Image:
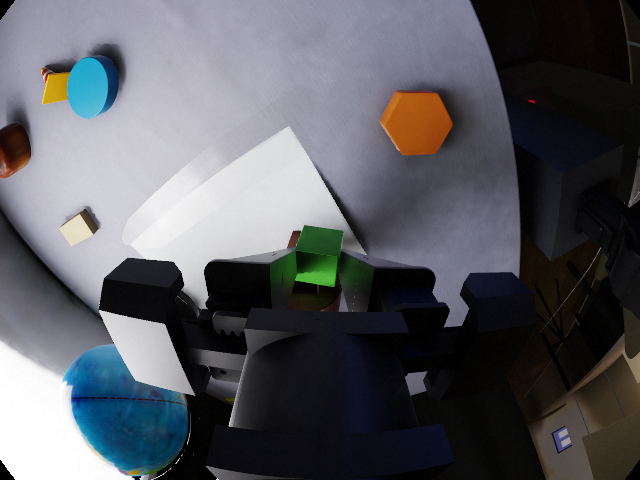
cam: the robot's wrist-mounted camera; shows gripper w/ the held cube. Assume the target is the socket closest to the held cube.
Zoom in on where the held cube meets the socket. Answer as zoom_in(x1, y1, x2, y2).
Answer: zoom_in(250, 180, 400, 330)
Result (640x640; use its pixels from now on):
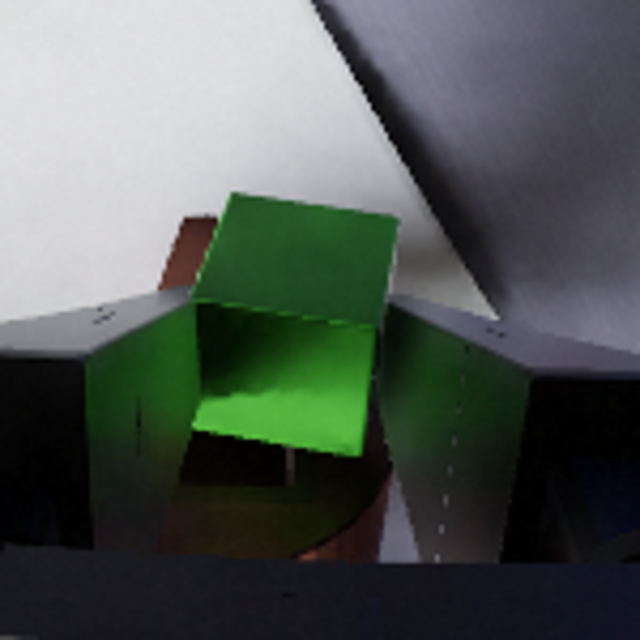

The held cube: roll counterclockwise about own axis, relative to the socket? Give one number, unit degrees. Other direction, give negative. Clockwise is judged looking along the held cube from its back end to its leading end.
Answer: -11

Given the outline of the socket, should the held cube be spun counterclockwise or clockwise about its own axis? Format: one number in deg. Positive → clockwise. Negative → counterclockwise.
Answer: -11

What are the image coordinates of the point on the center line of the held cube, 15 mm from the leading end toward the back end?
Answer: (295, 315)

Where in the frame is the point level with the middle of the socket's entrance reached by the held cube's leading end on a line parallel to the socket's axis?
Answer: (289, 408)

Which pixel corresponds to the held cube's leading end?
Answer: (291, 384)

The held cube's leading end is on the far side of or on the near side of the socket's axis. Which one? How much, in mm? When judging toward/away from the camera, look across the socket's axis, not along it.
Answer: 2.7 mm to the far side

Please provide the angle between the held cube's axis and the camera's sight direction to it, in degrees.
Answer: 44

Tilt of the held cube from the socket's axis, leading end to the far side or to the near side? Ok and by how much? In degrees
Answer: 2 degrees to the far side

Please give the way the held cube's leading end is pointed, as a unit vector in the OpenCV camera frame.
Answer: [-0.05, 0.77, 0.63]

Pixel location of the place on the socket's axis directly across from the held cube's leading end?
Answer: (201, 393)

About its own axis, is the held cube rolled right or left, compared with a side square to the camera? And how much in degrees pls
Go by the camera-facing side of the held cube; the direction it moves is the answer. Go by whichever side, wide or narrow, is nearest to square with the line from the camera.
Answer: 8 degrees left

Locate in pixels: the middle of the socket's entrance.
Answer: (201, 417)

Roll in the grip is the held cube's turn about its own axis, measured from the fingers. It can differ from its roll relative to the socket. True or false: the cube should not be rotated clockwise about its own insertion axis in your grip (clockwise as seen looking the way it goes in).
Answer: True

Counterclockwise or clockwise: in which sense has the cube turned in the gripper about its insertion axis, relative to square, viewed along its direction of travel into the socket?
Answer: Clockwise

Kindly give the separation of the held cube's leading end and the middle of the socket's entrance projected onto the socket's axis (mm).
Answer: 5.5
